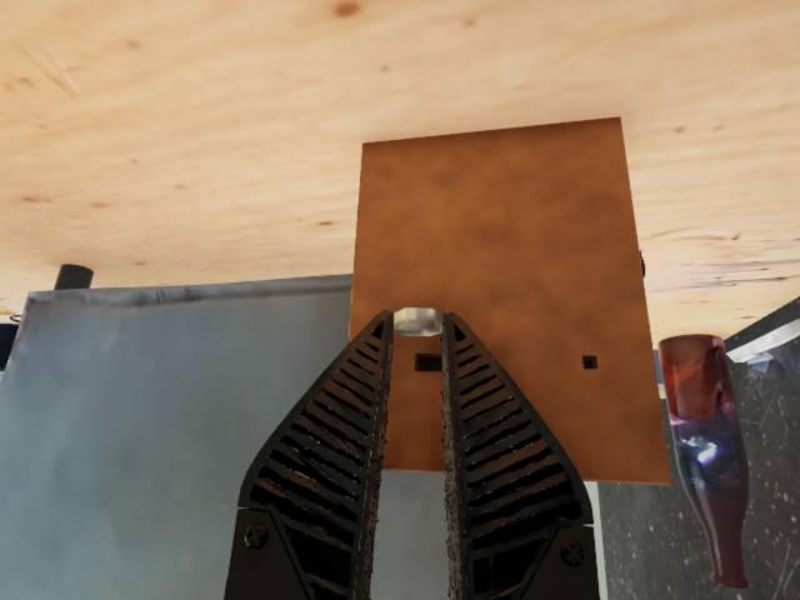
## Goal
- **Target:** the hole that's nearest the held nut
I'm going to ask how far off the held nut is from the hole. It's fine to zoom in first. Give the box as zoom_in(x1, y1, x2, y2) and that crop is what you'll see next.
zoom_in(360, 280, 490, 410)
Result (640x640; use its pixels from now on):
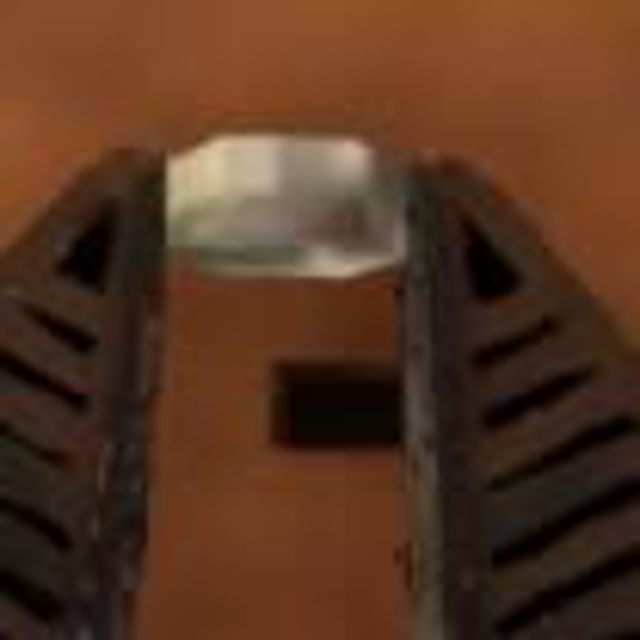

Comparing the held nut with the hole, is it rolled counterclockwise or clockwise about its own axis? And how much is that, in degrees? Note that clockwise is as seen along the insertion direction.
0°

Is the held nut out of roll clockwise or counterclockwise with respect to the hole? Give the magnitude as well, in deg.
0°

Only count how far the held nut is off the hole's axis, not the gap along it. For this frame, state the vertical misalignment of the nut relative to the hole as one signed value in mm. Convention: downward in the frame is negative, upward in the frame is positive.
+3.6 mm

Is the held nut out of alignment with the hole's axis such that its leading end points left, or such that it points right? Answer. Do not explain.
Left

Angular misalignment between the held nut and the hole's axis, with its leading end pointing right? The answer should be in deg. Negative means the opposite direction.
-11

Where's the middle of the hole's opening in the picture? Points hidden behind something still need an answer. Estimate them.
(367, 404)

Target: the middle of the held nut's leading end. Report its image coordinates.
(284, 232)

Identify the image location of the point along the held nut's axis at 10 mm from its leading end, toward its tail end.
(288, 190)

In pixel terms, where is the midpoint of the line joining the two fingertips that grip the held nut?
(288, 175)

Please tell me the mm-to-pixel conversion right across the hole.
14.0

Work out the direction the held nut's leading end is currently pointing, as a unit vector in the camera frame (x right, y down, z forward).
[0.02, 0.28, 0.96]

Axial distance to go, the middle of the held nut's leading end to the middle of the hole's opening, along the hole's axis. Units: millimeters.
Unclear from nearly end-on: roughly 31 to 48 mm. A look from the side would settle it.

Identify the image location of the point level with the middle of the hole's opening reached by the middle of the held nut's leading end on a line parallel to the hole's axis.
(364, 354)

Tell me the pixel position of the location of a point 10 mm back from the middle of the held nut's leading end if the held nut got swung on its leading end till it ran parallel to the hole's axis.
(253, 185)
